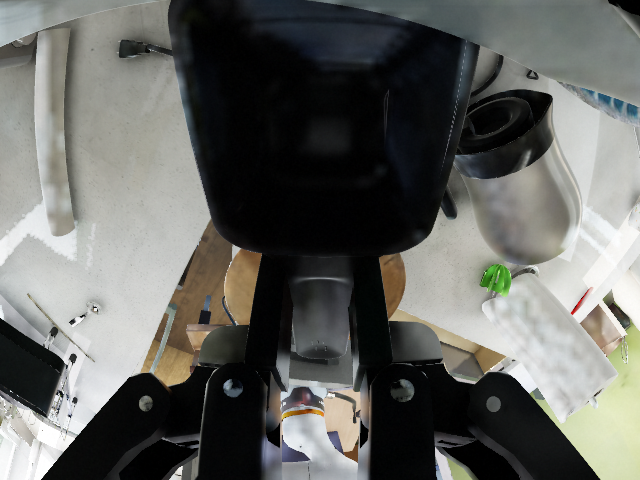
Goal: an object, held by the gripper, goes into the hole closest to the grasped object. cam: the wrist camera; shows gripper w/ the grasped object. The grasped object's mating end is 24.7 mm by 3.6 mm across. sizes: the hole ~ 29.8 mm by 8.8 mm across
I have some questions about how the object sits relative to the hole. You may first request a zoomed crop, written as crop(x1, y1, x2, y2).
crop(220, 230, 470, 480)
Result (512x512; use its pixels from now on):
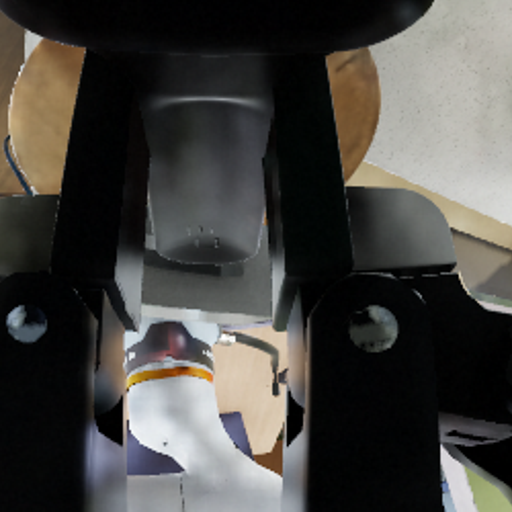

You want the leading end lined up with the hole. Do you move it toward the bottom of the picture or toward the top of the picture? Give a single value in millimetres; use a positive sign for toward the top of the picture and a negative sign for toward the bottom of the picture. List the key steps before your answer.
Leading end at [206, 258], hole at [194, 257]
Gap along the axis ≈ 6.9 mm
Pushed straight in, it lands at [196, 263]
Its miss has a component of 5.6 px toward the bottom of the picture
Scale that way ≈ 3.67 px/mm
Offset = 5.6 / 3.67 = 1.5 mm
Answer: 1.5

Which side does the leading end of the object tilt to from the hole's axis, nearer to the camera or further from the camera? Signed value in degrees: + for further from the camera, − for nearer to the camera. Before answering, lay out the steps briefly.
Leading end at [206, 258]
50 mm back along its center line: [208, 193]
If it were straight, that would be at [311, 209]
The difference has a component of 73.8 px nearer to the camera
At about 4.55 px/mm, that's 73.8 / 4.55 = 16.2 mm
Its tail end leans asin(16.2 / 50) = 19° that way, so its leading end points further from the camera
Answer: 19

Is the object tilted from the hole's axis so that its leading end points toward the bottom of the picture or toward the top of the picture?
down

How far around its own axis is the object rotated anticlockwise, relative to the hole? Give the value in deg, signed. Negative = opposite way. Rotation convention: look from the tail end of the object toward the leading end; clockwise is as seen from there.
1

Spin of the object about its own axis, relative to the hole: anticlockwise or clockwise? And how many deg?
1° anticlockwise
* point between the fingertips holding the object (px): [208, 67]
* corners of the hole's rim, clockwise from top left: [142, 233], [244, 249], [243, 279], [140, 265]
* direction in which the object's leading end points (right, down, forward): [-0.01, 0.59, 0.81]
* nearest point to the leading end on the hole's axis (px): [204, 252]
